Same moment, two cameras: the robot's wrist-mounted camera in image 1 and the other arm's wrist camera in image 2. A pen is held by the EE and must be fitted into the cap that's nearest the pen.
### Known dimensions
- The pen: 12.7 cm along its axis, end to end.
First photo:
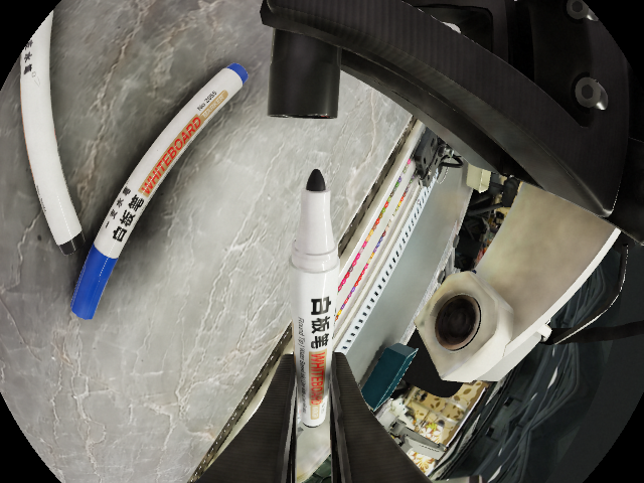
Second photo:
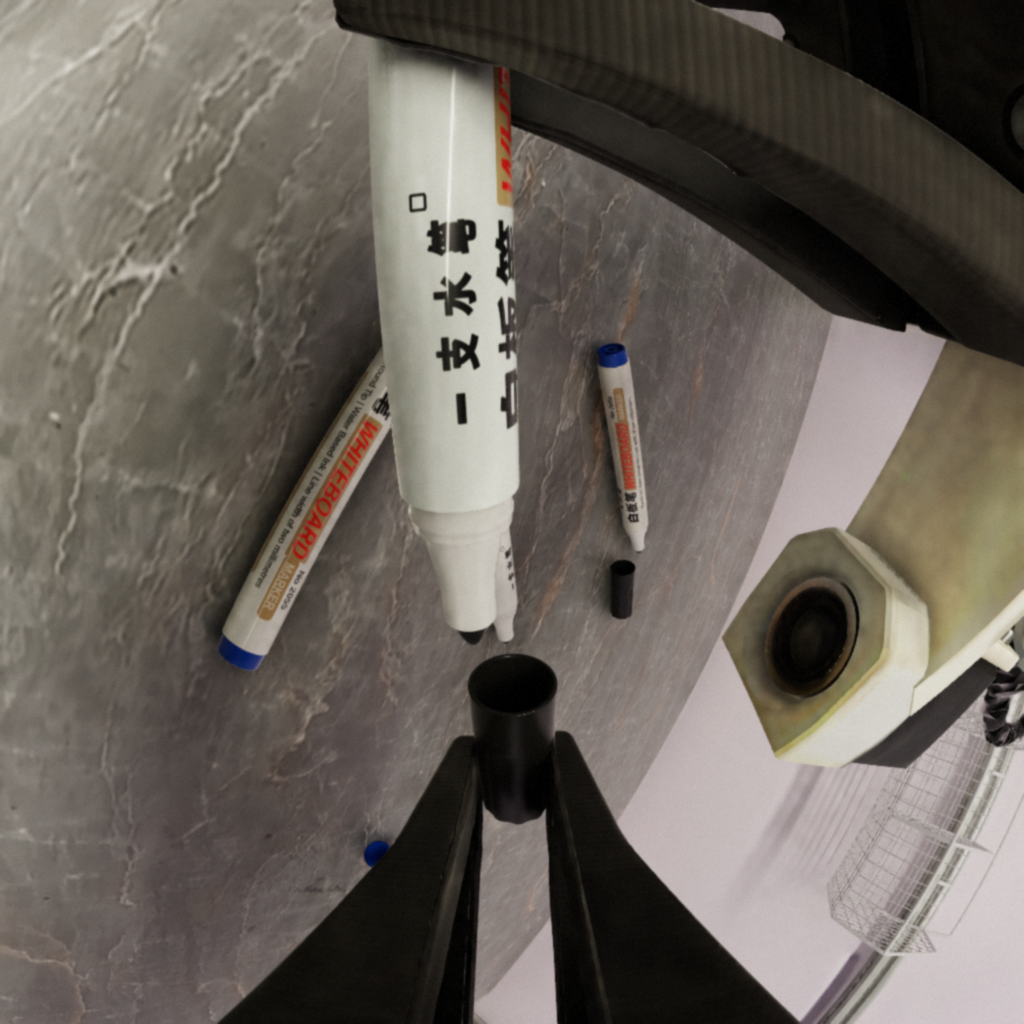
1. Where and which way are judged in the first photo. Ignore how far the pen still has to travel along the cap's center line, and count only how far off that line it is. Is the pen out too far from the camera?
Yes
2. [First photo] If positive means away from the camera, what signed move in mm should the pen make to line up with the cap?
-5 mm
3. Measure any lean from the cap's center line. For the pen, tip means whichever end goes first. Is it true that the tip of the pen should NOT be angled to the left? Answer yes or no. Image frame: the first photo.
yes
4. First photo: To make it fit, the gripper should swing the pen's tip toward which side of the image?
Right
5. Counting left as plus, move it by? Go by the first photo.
4 mm
